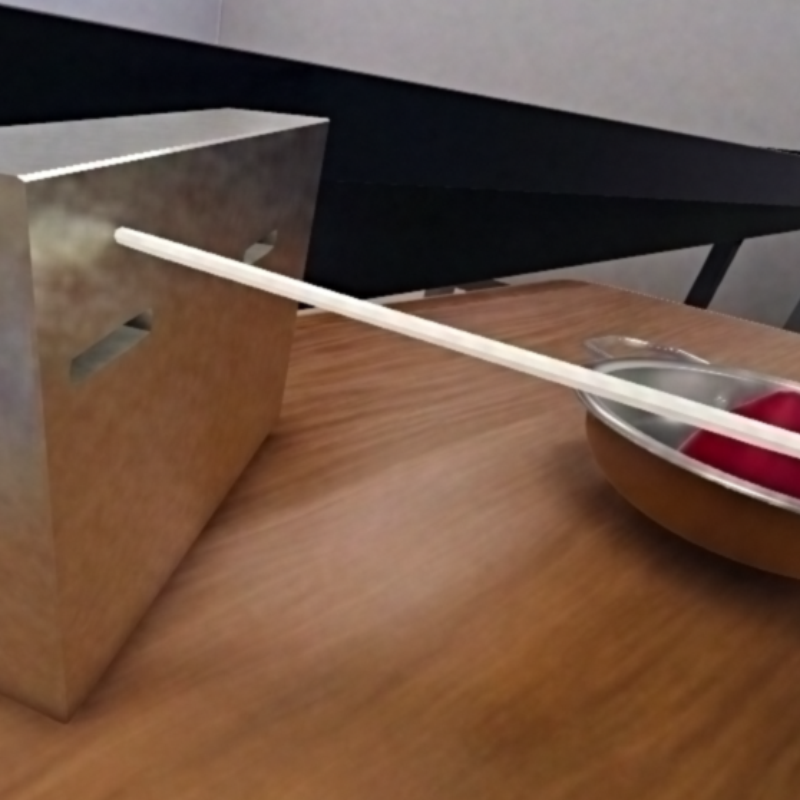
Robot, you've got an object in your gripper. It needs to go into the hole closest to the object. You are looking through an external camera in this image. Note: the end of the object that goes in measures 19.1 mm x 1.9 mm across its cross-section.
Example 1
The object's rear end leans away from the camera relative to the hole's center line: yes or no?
yes
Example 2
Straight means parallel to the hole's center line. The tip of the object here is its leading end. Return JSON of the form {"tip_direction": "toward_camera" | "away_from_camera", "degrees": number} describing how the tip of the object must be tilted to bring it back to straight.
{"tip_direction": "away_from_camera", "degrees": 10.6}
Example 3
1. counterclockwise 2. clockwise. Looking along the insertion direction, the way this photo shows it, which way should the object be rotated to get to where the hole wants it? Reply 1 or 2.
1
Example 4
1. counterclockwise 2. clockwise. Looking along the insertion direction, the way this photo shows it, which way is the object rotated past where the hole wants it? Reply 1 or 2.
2
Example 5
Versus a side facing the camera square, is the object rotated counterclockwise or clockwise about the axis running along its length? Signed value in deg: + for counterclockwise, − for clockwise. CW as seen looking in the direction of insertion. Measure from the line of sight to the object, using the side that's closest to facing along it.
-1.2
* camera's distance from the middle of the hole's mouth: 8.1 cm
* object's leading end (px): [116, 233]
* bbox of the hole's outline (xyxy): [69, 310, 152, 384]
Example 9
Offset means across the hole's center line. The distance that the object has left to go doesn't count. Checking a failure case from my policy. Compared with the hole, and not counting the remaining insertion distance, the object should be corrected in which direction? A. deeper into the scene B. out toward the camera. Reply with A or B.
A
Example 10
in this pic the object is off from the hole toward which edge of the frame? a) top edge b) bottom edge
a
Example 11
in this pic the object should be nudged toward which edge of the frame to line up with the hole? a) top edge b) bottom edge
b
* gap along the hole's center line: 1.1 mm
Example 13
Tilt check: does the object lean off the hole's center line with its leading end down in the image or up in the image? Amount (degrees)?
up, 6.3 degrees
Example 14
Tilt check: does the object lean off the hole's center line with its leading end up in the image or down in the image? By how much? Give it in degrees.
up, 6.3 degrees
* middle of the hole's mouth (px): [115, 344]
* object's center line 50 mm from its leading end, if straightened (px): [608, 323]
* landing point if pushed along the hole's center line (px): [108, 232]
